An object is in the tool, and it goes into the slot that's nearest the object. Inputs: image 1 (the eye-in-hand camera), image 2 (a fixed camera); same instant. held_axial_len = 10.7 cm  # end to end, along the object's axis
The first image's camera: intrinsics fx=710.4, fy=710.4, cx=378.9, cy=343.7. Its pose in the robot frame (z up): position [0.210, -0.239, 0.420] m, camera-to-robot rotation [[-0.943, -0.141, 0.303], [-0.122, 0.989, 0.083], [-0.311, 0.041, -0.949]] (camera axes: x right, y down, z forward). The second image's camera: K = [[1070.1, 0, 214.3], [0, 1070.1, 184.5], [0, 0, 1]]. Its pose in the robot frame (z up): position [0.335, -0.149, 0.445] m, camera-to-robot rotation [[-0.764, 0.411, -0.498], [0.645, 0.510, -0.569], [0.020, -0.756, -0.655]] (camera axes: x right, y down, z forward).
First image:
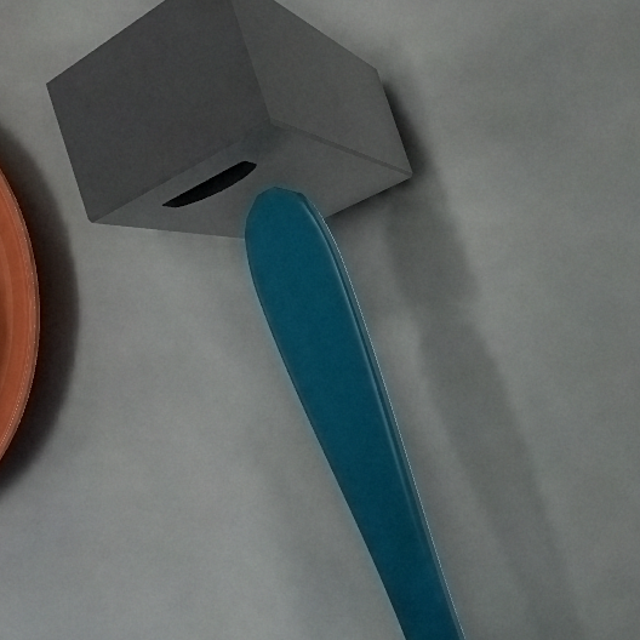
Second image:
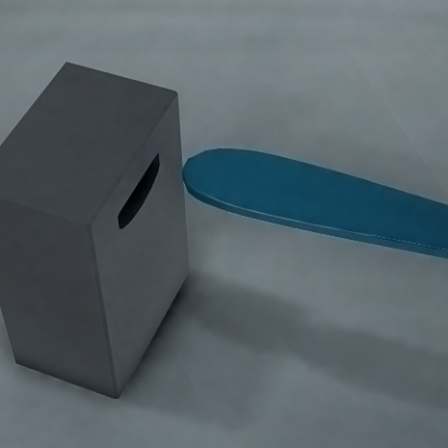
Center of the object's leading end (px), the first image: [269, 192]
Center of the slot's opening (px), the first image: [213, 186]
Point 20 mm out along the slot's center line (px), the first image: [259, 327]
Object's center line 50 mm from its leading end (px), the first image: [414, 556]
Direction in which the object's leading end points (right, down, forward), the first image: [-0.37, -0.93, 0.04]
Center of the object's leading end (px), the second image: [185, 168]
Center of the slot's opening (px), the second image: [139, 194]
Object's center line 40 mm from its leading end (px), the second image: [436, 240]
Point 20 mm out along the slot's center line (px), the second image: [261, 231]
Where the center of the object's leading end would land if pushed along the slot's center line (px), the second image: [161, 161]
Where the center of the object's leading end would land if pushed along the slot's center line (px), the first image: [258, 162]

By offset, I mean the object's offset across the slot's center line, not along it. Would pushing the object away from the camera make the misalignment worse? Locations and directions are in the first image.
No

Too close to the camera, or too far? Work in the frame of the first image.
Too close.

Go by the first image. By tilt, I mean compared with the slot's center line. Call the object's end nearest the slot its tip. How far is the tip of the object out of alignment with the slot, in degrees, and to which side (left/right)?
3 degrees, left

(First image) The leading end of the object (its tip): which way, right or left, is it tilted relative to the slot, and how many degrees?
Left, 3°

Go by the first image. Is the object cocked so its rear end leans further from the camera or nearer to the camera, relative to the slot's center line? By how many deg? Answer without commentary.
Further, 1 deg
